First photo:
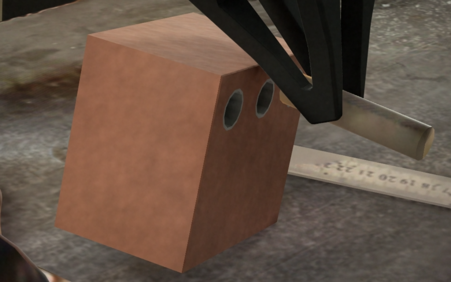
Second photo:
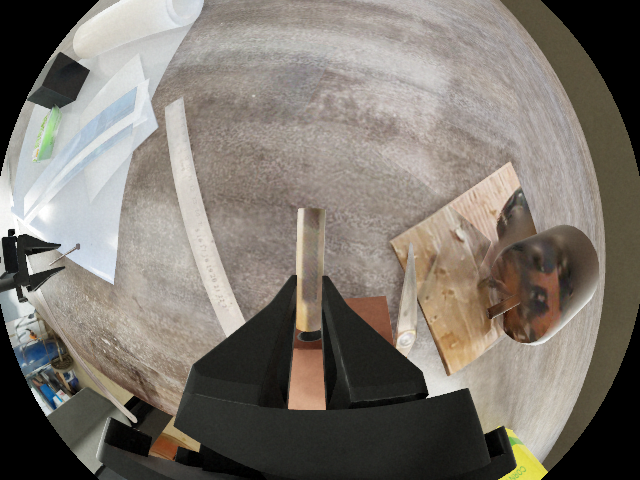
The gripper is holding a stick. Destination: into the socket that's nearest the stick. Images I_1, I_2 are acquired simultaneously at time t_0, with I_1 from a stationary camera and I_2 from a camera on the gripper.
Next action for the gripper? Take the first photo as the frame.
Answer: Tilt the stick's tail end 5° toward the top of the picture and 7° further from the camera, pivoting on its leading end. Shift the stick 7 mm toward the bottom of the picture and 4 mm further from the camera. Then guide it straight in.
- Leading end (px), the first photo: (289,86)
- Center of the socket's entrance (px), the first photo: (265,98)
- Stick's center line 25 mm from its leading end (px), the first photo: (342,108)
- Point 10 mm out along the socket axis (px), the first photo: (287,105)
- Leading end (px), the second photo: (308,326)
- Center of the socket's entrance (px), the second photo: (311,335)
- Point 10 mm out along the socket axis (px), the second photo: (309,320)
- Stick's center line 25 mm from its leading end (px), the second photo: (309,282)
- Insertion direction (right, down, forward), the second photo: [0.12, 0.99, 0.06]
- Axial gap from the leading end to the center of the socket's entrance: 10 mm
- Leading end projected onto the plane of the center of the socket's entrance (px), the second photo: (310,341)
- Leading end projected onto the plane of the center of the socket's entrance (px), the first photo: (267,79)
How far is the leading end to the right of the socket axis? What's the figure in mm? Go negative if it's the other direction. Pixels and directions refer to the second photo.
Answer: -1
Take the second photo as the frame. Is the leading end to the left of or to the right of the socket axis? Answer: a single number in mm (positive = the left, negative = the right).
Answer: 1
